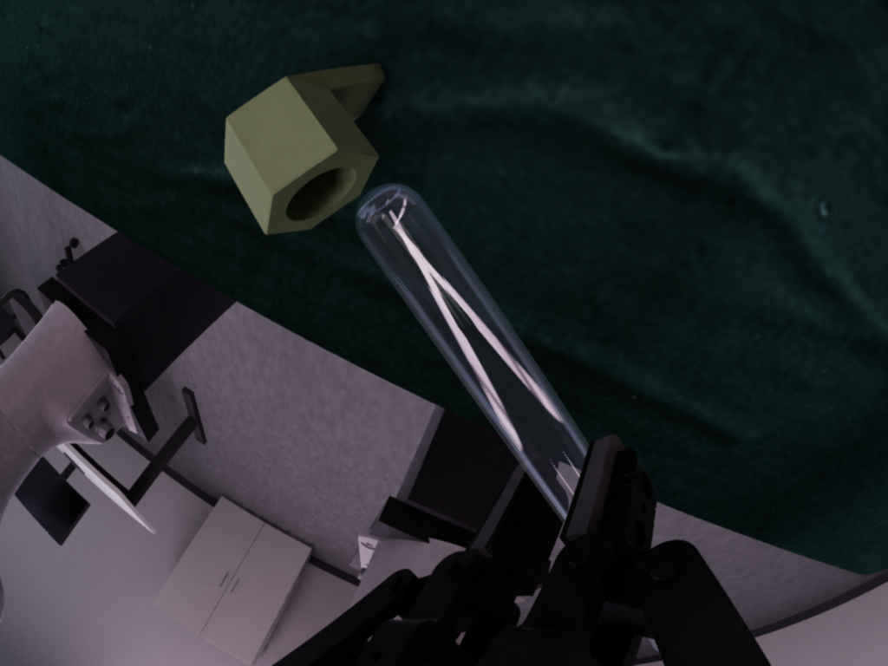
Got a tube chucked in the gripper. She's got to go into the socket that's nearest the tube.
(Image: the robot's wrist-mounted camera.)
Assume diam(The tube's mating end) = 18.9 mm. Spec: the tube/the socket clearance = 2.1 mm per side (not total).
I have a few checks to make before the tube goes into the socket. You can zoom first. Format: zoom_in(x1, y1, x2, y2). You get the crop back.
zoom_in(180, 0, 630, 450)
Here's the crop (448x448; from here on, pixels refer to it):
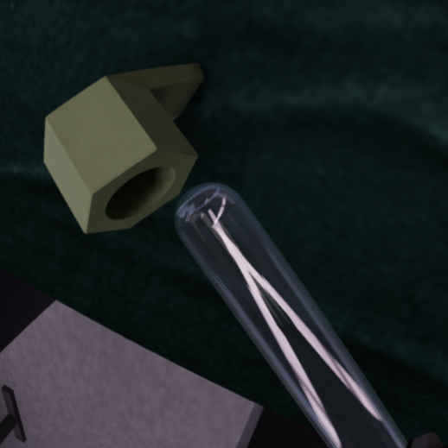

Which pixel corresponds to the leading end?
(191, 190)

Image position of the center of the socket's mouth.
(141, 194)

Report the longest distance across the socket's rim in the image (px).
81 px

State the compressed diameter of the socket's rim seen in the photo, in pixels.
33 px

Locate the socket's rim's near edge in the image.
(128, 180)

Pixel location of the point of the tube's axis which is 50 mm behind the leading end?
(301, 347)

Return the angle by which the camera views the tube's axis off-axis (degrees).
73°

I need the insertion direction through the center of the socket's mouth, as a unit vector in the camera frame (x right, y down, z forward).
[-0.57, -0.82, -0.01]

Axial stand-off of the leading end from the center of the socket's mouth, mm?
11 mm

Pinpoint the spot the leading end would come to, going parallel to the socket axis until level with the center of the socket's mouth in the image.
(170, 161)

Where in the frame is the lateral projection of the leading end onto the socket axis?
(160, 222)

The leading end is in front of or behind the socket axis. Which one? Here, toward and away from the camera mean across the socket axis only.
In front

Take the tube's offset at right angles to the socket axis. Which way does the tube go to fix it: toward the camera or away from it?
Away from the camera, 7 mm.

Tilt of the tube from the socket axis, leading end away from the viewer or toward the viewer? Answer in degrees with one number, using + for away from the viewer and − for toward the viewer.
-5

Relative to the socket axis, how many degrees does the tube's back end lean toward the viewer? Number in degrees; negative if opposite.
-5

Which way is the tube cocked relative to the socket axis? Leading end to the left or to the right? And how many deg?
Left, 1°

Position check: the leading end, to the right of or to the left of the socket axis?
Right
